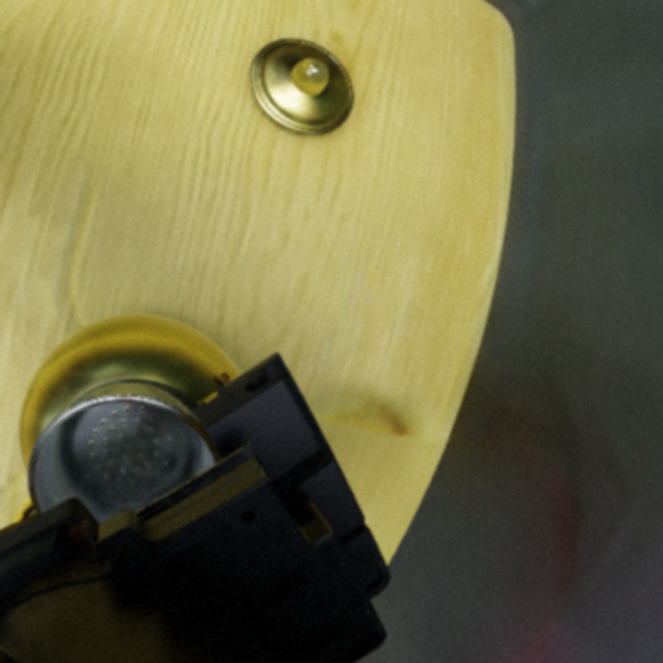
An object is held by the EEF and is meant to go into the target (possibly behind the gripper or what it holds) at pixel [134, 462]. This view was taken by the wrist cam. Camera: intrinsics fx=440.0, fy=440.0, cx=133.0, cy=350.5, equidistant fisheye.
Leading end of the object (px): (129, 448)
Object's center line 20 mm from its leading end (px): (128, 465)
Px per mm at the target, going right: 2.1
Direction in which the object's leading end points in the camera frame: [0.03, -0.14, 0.99]
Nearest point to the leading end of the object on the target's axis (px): (134, 463)
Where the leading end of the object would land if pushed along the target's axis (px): (130, 447)
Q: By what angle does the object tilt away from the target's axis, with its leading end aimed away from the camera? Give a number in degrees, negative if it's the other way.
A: 0
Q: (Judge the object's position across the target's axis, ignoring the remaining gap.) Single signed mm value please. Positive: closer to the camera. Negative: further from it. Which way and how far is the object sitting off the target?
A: 7.1
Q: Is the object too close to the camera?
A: Yes.
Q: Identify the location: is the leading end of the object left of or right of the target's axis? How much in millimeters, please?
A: 3.0 mm left
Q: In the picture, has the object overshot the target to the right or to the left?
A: It has overshot to the left.
